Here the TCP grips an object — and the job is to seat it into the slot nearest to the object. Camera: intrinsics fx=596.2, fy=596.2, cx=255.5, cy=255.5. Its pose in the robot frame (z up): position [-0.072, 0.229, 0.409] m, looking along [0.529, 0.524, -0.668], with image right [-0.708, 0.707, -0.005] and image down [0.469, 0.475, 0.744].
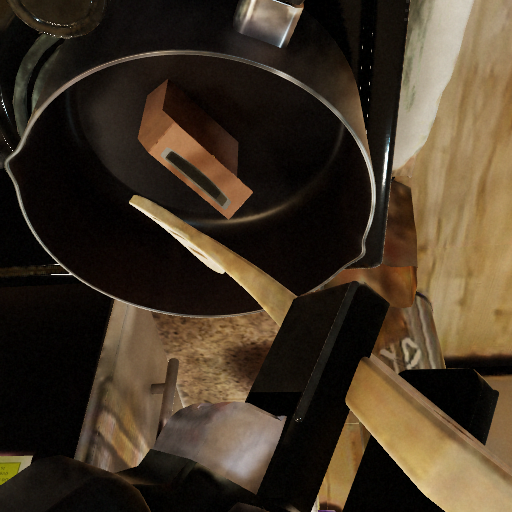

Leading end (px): (165, 224)
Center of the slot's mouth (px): (198, 178)
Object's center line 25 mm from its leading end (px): (172, 229)
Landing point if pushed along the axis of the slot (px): (165, 223)
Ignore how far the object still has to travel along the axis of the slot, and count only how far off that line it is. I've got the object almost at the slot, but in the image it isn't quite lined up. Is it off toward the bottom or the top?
bottom
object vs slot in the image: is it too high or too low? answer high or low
low
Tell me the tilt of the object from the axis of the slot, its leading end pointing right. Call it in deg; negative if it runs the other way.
3
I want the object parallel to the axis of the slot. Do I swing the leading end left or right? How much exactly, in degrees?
3 deg left
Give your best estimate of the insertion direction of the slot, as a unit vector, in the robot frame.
[0.50, 0.00, -0.86]
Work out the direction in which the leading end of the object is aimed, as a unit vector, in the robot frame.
[0.63, 0.21, -0.75]
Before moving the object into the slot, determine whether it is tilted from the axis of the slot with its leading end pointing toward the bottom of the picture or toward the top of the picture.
Down
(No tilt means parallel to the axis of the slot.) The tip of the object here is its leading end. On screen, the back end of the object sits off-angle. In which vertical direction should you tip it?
Down
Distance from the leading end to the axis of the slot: 33.0 mm
